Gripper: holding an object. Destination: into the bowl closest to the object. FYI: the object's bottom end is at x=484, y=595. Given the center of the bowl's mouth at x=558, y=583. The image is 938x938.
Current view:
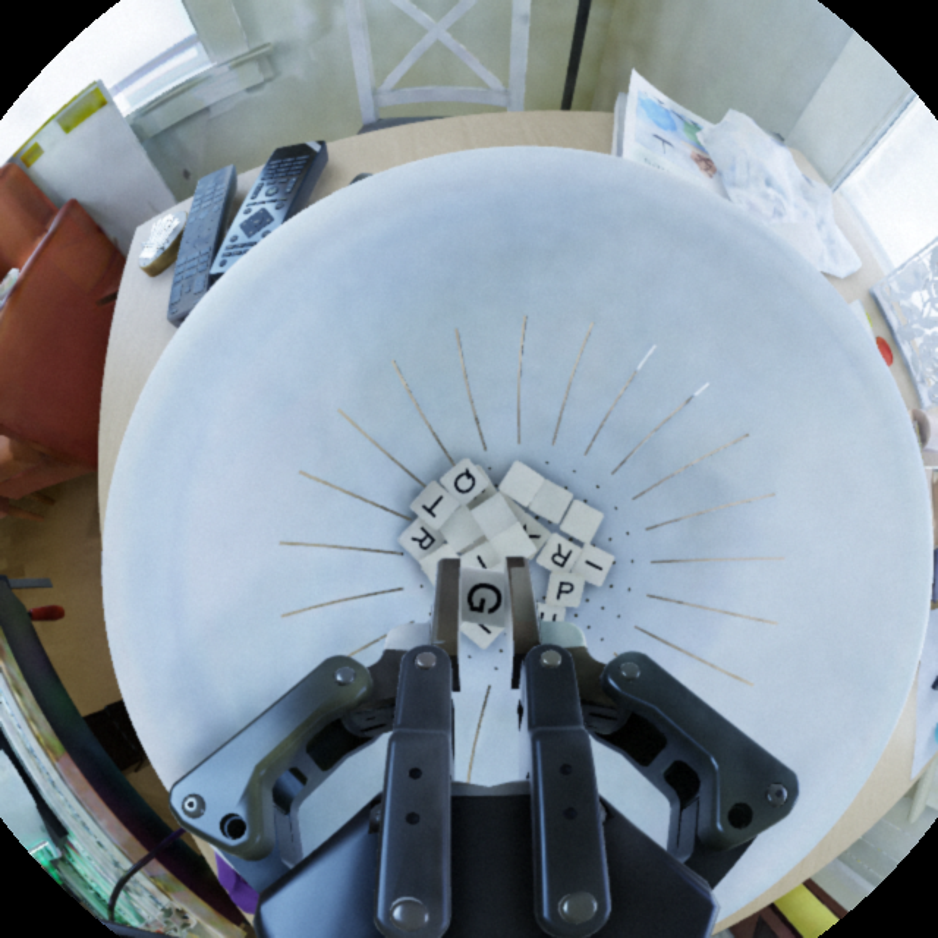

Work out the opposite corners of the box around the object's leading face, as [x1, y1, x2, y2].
[452, 564, 516, 626]

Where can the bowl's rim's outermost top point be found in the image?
x=546, y=310

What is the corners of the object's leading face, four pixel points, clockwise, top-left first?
x=462, y=564, x=516, y=573, x=506, y=626, x=452, y=616

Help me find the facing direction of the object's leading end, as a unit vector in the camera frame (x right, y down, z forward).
[0.01, 0.13, 0.99]

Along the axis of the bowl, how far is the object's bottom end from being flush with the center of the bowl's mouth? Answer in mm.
Can't tell exactly when looking along the axis: probably 0 to 4 mm. A side view would settle it.

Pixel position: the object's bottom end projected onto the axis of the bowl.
x=559, y=583

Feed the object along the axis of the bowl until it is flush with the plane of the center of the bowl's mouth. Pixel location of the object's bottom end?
x=484, y=595

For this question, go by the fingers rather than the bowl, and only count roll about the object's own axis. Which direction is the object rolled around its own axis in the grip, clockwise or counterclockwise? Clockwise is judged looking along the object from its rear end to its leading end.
clockwise

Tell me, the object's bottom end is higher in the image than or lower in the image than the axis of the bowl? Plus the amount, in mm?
lower, 4 mm

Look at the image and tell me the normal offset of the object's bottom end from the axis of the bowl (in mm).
27 mm
